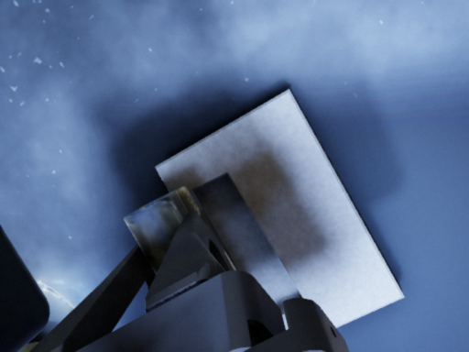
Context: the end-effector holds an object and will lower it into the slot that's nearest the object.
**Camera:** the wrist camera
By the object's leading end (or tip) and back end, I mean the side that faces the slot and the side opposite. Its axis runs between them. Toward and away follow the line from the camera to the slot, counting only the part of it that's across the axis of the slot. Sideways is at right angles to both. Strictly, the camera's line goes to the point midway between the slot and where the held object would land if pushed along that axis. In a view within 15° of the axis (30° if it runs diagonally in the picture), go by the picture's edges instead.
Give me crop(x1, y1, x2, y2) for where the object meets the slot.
crop(60, 62, 350, 352)
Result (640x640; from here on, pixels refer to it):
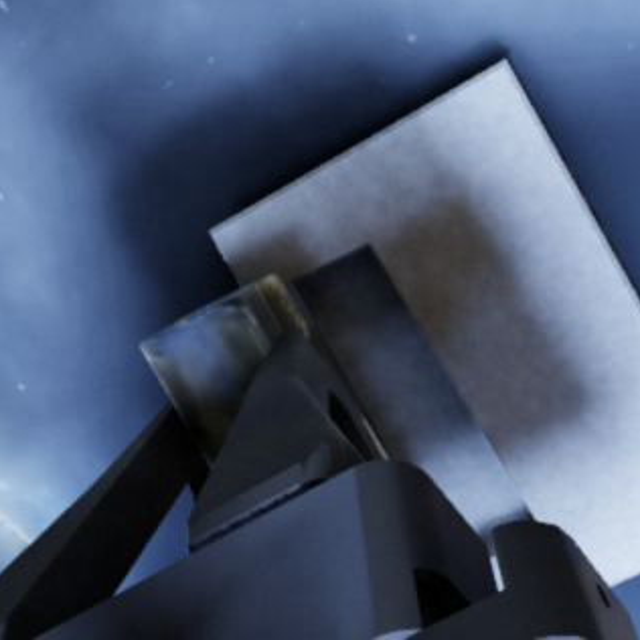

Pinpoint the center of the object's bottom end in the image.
(319,434)

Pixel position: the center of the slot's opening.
(410,411)

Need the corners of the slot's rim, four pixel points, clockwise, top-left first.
(276,288), (371,235), (543,535), (446,580)

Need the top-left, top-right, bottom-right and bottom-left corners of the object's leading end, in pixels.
(192,313), (280,263), (448,555), (357,600)

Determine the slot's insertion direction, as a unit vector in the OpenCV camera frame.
[0.16, -0.17, 0.97]

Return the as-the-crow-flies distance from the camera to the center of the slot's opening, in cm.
21.9 cm

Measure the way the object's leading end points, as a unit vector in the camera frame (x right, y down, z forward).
[0.14, -0.13, 0.98]

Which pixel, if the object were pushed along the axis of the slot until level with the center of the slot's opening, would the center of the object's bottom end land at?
(322,429)

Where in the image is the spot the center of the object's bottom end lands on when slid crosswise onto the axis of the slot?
(408,415)

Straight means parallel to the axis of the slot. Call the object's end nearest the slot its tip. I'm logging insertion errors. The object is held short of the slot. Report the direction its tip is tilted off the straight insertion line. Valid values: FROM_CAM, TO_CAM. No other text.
FROM_CAM

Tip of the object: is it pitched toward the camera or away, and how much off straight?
Away, 3.0°

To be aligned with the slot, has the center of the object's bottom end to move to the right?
Yes

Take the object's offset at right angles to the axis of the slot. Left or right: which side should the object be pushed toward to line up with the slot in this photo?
right

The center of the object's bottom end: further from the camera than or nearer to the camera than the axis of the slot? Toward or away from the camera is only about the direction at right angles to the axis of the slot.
Further

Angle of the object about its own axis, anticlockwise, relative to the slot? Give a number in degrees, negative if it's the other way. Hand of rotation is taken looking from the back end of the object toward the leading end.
0.1
